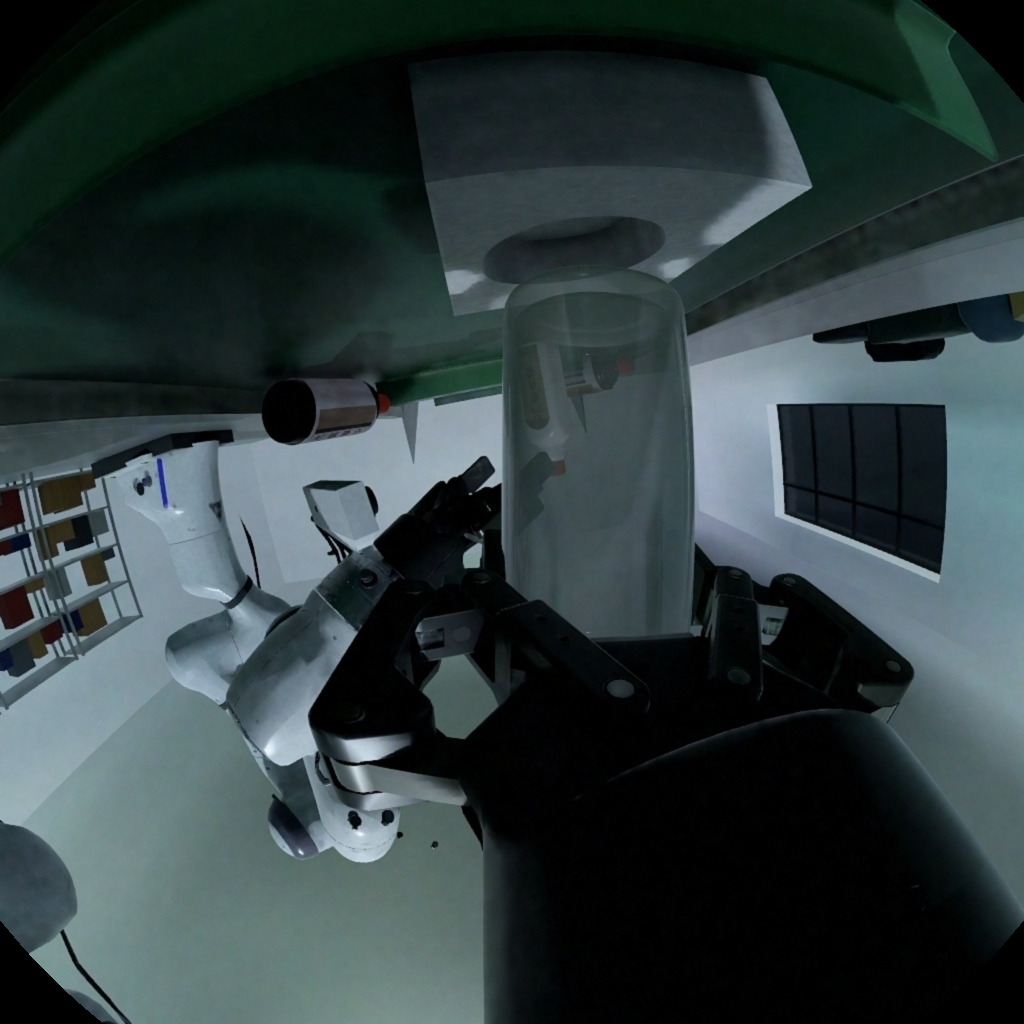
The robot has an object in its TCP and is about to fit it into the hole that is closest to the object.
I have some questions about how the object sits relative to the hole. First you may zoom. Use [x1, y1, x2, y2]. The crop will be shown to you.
[360, 90, 970, 700]
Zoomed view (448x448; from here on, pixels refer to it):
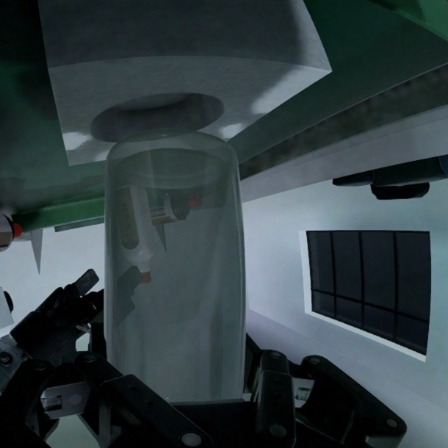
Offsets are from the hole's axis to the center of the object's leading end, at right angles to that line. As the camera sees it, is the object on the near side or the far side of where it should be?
the far side
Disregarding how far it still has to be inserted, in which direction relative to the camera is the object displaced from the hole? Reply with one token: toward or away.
away
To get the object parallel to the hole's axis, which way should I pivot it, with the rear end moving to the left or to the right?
Right
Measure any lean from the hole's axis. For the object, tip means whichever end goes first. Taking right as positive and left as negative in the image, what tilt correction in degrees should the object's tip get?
-7°
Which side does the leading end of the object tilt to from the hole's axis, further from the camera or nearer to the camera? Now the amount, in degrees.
Further, 13°
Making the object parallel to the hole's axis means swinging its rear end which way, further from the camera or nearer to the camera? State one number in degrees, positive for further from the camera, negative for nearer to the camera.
13
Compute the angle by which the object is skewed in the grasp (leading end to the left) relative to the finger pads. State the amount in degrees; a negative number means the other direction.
1
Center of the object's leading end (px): [170, 158]
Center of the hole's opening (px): [157, 121]
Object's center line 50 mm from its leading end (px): [174, 254]
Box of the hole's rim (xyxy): [89, 92, 225, 142]
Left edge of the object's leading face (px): [107, 163]
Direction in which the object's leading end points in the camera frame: [0.00, -1.00, -0.01]
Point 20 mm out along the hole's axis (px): [164, 158]
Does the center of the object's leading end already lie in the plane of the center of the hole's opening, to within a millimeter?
No
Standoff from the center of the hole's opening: 18.2 mm
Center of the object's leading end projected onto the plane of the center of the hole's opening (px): [163, 125]
